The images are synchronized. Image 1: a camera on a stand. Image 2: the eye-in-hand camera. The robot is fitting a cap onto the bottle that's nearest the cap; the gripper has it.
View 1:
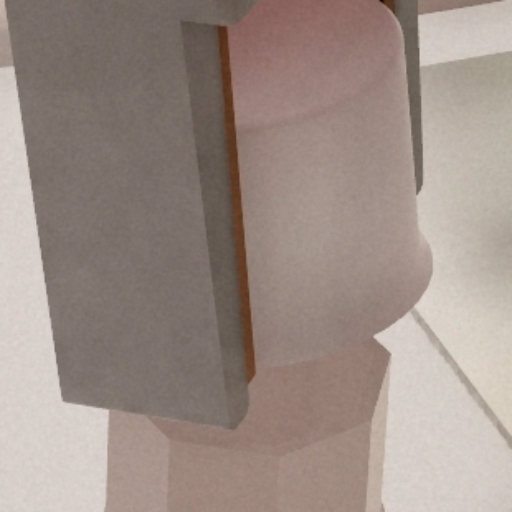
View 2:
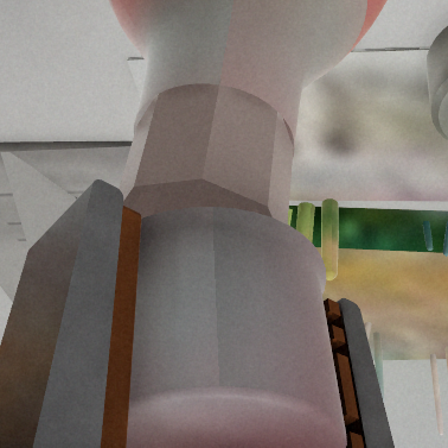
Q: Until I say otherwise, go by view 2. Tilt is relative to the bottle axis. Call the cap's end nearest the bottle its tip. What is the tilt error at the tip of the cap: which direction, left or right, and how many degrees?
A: Left, 8.9°
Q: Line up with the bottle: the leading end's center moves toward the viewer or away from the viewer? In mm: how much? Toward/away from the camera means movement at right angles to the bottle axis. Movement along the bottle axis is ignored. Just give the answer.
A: away, 0.3 mm
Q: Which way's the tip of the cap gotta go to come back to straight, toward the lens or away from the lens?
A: Toward
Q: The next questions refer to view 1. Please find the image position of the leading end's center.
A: (248, 275)
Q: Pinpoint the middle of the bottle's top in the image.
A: (251, 366)
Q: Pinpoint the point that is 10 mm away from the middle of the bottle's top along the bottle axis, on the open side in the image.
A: (256, 274)
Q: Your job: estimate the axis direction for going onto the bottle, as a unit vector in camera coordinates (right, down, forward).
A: [-0.03, 0.78, 0.62]
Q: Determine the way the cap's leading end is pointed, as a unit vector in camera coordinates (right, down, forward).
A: [0.09, 0.86, 0.51]
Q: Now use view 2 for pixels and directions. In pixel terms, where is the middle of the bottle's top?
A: (196, 235)
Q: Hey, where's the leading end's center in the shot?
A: (204, 288)
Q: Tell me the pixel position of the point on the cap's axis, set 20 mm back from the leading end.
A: (209, 440)
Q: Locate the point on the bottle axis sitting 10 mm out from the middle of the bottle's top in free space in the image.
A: (185, 298)
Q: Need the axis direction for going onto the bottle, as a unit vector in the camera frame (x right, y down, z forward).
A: [0.13, -0.75, 0.65]
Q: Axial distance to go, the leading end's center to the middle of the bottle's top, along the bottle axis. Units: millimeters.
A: 8.2 mm
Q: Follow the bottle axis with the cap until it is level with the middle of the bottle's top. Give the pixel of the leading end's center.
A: (213, 236)
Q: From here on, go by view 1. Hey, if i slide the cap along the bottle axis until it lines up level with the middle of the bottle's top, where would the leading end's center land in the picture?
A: (244, 350)
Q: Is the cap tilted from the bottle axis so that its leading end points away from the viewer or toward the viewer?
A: toward
